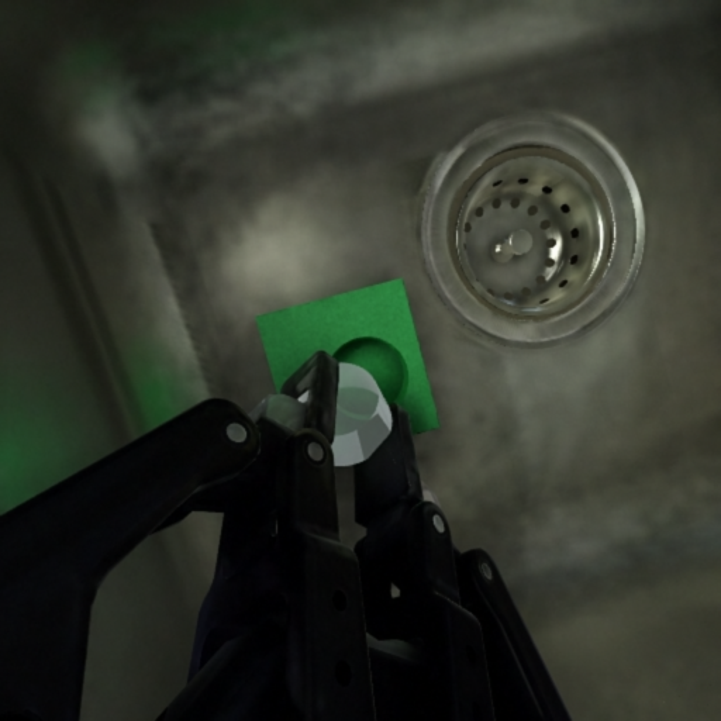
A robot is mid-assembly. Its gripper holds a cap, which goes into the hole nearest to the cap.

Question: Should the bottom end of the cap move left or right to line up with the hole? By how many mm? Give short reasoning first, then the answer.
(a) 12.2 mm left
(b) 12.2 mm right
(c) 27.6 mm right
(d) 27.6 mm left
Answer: Leading end at [338, 400], hole at [367, 378]
Gap along the axis ≈ 18.6 mm
Pushed straight in, it lands at [336, 393]
Its miss has a component of 30.5 px left
Scale that way ≈ 2.49 px/mm
Offset = 30.5 / 2.49 = 12.2 mm
=> b
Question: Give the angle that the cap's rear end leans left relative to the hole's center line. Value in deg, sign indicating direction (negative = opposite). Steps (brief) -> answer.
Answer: Leading end at [338, 400]
10 mm back along its center line: [342, 416]
If it were straight, that would be at [338, 406]
The difference has a component of 4.0 px right
At about 3.06 px/mm, that's 4.0 / 3.06 = 1.3 mm
Its rear end leans asin(1.3 / 10) = 7° that way, so its leading end points left
=> -7
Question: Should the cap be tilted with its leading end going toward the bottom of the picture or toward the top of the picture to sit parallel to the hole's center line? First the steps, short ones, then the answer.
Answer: Leading end at [338, 400]
10 mm back along its center line: [342, 416]
If it were straight, that would be at [338, 406]
The difference has a component of 10.6 px toward the bottom of the picture
At about 3.02 px/mm, that's 10.6 / 3.02 = 3.5 mm
Its rear end leans asin(3.5 / 10) = 20° that way, so its leading end points toward the top of the picture
=> Down
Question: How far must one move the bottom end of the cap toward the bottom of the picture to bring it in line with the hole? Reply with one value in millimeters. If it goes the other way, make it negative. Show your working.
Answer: Leading end at [338, 400], hole at [367, 378]
Gap along the axis ≈ 18.6 mm
Pushed straight in, it lands at [336, 393]
Its miss has a component of 13.9 px toward the bottom of the picture
Scale that way ≈ 2.48 px/mm
Offset = 13.9 / 2.48 = 5.6 mm
=> -5.6
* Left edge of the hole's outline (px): [325, 379]
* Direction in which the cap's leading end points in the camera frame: [-0.21, -0.41, 0.89]
